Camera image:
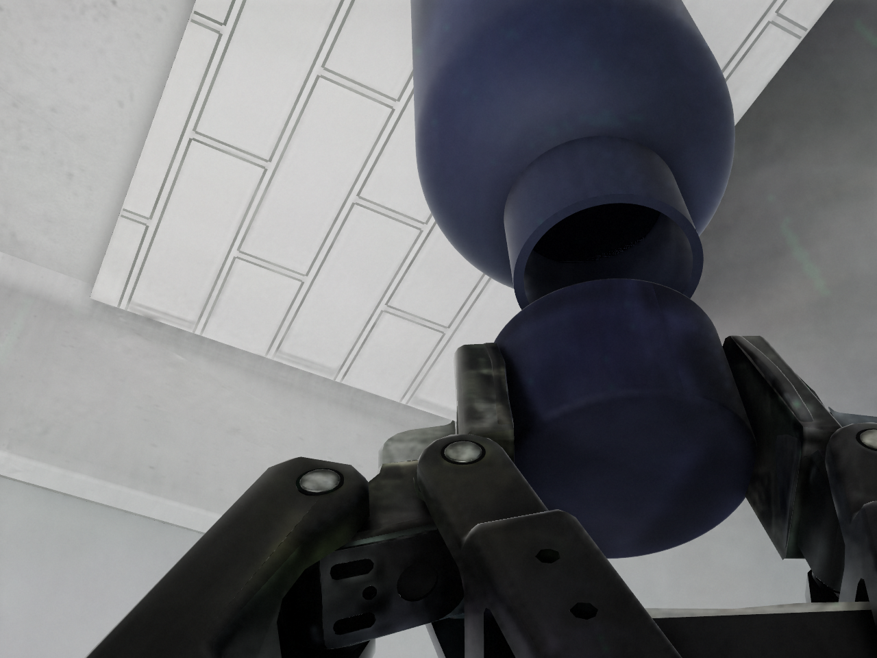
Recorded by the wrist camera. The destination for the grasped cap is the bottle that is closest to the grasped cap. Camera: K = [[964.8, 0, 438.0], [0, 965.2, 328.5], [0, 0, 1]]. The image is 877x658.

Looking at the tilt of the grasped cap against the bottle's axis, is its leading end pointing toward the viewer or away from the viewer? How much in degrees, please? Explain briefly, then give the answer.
If it were straight, the grasped cap would be seen about 44° from end-on
It's seen about 45° from end-on
Its tail end leans 45 - 44 = 1° away from the viewer, so its leading end points toward the viewer
Answer: 1° toward
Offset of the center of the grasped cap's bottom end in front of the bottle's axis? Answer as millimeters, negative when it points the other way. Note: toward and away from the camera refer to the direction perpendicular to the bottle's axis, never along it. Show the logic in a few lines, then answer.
Leading end at (601, 366), bottle at (607, 274)
Gap along the axis ≈ 18.9 mm
Pushed straight on, it lands at (585, 301)
Its miss has a component of 20.2 px away from the viewer
Scale that way ≈ 3.97 px/mm
Offset = 20.2 / 3.97 = 5.1 mm
Answer: -5.1
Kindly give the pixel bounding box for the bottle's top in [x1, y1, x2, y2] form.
[513, 193, 702, 345]
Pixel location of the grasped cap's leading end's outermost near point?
(577, 280)
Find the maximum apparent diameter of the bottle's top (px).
193
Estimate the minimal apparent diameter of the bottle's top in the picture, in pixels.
147
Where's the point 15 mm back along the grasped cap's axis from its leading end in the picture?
(614, 427)
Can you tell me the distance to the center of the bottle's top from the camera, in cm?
18.9 cm
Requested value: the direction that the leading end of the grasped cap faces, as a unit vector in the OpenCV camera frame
[-0.02, -0.67, 0.75]
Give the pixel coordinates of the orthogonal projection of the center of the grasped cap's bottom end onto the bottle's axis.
(625, 339)
